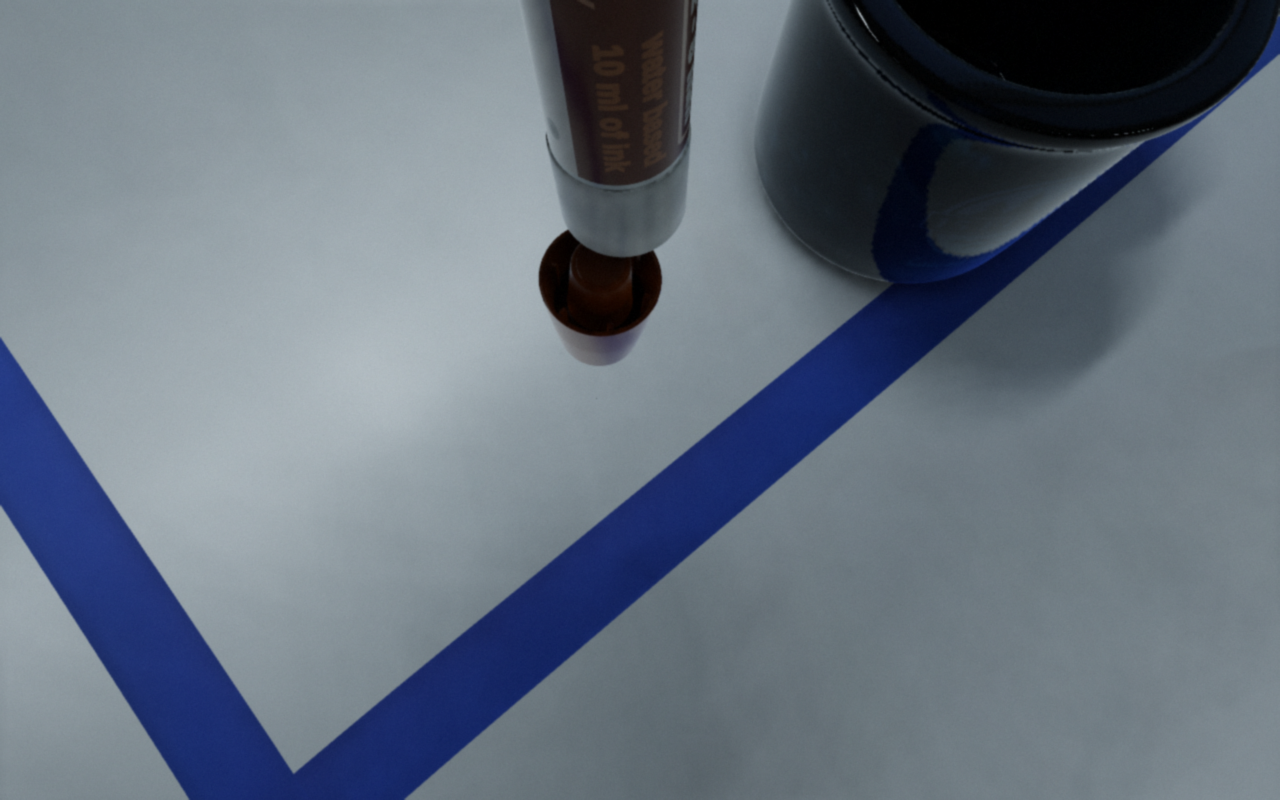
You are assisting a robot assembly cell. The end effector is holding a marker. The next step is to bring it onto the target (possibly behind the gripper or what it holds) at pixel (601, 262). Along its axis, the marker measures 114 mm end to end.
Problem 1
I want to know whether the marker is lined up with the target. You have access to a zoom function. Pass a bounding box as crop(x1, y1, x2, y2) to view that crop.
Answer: crop(430, 0, 790, 360)
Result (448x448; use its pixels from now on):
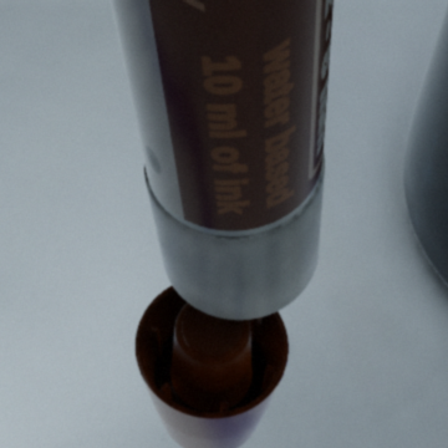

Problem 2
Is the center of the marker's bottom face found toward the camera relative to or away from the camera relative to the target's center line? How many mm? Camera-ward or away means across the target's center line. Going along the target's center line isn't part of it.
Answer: 8 mm away

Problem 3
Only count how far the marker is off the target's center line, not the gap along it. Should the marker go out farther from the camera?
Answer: No

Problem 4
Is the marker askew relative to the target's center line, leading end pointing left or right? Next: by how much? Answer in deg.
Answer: 5° right

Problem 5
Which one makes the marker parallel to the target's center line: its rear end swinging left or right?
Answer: Right

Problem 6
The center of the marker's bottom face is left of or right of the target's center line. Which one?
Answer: Right

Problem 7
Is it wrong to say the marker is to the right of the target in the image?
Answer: No

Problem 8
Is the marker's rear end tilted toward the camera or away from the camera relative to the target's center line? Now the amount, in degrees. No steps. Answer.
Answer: 4° away

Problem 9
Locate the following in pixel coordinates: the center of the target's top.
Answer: (212, 326)

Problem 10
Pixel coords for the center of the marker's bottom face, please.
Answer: (240, 252)

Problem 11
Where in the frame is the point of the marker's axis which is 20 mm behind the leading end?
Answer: (232, 134)

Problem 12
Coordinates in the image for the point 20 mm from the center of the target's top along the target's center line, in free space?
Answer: (214, 239)

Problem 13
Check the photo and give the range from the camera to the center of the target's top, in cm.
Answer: 11.1 cm

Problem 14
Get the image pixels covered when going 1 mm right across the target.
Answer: 8.7

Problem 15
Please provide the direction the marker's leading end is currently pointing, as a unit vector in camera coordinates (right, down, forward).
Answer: [0.02, 0.31, 0.95]

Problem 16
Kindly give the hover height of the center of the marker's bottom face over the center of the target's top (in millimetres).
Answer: 3

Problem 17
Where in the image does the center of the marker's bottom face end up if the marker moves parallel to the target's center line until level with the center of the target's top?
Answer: (239, 265)
